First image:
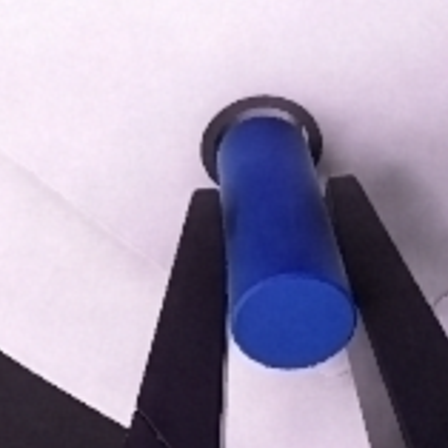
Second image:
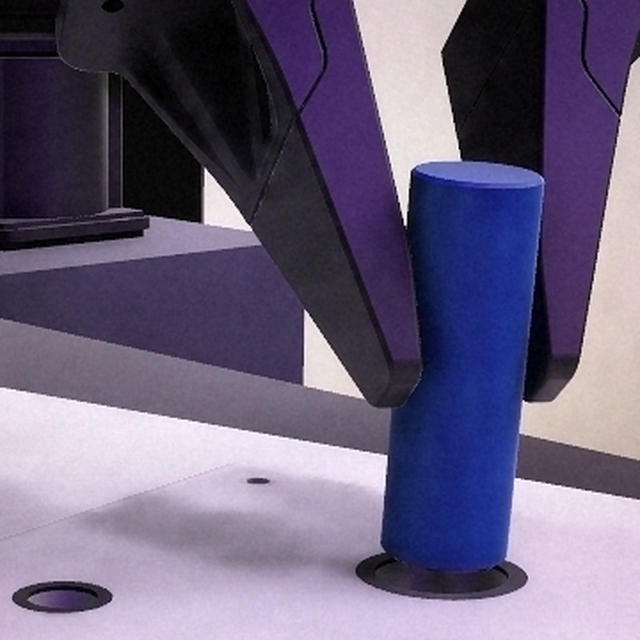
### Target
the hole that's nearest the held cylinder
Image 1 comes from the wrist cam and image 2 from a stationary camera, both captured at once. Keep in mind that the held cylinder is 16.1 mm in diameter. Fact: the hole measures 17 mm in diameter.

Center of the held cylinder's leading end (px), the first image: [263, 155]
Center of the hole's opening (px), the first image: [261, 149]
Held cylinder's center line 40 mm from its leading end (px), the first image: [287, 285]
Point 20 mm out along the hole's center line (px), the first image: [275, 212]
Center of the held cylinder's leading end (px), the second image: [443, 551]
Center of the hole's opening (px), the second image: [441, 573]
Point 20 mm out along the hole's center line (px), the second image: [446, 421]
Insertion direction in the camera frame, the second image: [-0.01, 0.98, 0.20]
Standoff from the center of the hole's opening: 3.1 mm
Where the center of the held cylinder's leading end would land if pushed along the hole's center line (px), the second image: [442, 574]
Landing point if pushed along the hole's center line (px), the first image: [261, 147]

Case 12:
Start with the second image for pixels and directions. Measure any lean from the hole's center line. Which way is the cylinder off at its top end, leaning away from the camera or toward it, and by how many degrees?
Toward the camera, 4.0°

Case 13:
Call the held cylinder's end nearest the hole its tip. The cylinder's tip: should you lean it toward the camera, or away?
toward

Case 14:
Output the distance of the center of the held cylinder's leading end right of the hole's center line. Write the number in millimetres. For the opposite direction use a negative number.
0.2

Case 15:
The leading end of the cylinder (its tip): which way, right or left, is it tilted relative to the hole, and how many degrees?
Left, 2.9°

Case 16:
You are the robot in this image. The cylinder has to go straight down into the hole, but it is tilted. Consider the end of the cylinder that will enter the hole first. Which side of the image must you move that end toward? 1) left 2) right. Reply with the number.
2

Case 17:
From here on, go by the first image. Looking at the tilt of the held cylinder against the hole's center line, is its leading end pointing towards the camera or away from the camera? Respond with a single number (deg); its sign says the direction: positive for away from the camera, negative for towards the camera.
4.8

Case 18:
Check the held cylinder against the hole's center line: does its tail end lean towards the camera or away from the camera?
Towards
